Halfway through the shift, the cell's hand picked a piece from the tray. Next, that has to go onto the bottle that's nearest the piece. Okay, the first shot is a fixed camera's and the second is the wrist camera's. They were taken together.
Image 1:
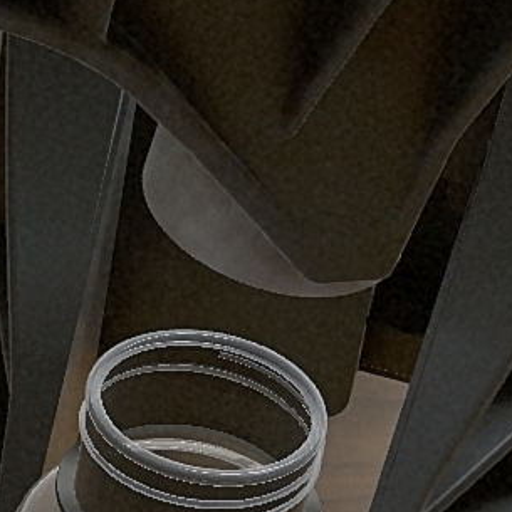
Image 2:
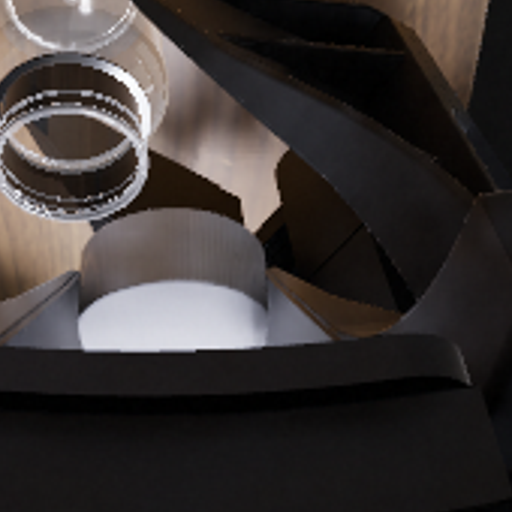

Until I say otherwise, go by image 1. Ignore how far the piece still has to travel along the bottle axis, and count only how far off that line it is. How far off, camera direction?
24.7 mm too far from the camera.

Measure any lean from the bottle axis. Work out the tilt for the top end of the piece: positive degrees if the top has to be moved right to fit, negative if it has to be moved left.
-6°

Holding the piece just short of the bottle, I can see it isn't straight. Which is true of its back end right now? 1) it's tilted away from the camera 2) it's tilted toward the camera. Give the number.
2

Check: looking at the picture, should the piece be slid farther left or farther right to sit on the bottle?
Farther left
